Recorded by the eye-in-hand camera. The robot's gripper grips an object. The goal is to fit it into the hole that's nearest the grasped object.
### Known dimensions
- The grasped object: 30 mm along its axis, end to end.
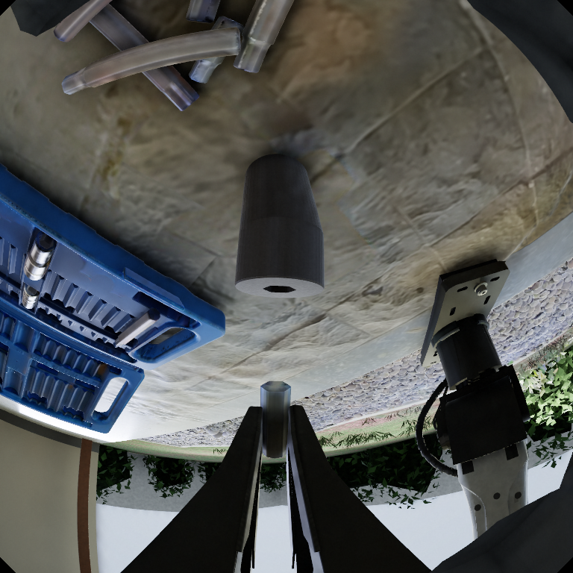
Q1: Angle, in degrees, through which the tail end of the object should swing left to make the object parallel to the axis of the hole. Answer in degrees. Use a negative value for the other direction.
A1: 0
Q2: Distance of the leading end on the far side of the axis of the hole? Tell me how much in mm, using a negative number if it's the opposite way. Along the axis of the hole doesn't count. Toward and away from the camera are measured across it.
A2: 2.0
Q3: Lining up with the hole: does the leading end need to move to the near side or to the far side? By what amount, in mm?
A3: 2.0 mm to the near side
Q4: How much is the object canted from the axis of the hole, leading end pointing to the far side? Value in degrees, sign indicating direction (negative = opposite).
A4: -14
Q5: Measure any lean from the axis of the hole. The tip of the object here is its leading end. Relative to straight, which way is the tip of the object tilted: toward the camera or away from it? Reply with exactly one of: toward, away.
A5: toward
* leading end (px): (275, 385)
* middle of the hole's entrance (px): (279, 289)
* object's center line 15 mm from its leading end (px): (275, 420)
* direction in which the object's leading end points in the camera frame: [0.03, -1.00, 0.00]
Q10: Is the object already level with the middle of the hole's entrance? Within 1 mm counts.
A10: no
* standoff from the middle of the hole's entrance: 34.8 mm
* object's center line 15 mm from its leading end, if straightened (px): (274, 424)
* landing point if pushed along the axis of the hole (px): (278, 290)
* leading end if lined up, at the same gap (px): (276, 385)
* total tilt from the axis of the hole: 14°
